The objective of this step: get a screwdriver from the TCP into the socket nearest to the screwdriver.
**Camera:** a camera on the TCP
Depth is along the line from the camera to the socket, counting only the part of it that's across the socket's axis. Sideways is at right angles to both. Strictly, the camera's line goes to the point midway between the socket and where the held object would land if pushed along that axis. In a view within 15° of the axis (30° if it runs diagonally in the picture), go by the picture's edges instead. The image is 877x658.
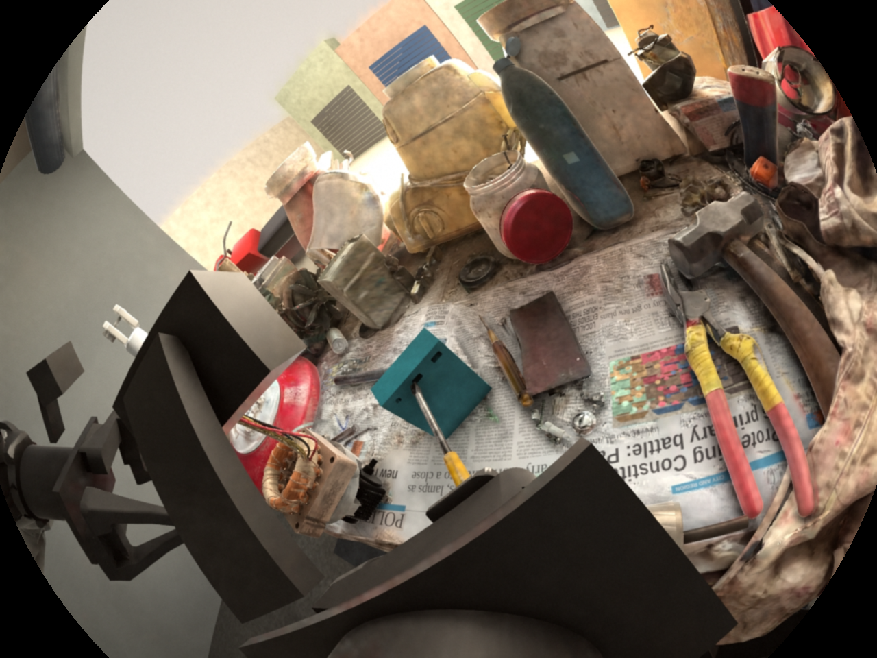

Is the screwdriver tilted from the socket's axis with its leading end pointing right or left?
Right
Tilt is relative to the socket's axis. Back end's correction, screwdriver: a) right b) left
a
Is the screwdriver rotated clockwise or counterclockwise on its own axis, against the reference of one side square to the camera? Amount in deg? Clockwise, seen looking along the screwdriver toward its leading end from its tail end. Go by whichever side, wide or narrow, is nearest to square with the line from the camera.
Unclear from this view: probably between 3° counterclockwise and 36° counterclockwise. A closer look or another angle would help.
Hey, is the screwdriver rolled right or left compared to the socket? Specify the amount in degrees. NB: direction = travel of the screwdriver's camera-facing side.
Hard to tell from this view: somewhere between 33° left and 0°. I'd look again from closer, or from another side.
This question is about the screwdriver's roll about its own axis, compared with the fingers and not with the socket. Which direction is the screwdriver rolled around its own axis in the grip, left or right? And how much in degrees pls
Unclear from this view: somewhere between 29° left and 4° right. A closer look or another angle would help.
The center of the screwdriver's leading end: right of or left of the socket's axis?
Left
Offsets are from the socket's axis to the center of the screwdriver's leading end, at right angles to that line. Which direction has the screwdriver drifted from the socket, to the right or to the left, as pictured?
It has drifted to the left.
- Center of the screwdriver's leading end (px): (412, 383)
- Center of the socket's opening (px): (417, 378)
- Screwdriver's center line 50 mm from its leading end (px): (438, 429)
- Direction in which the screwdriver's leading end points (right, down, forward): [-0.37, -0.43, 0.82]
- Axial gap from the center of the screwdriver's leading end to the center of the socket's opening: 0.002 m
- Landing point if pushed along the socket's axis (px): (411, 382)
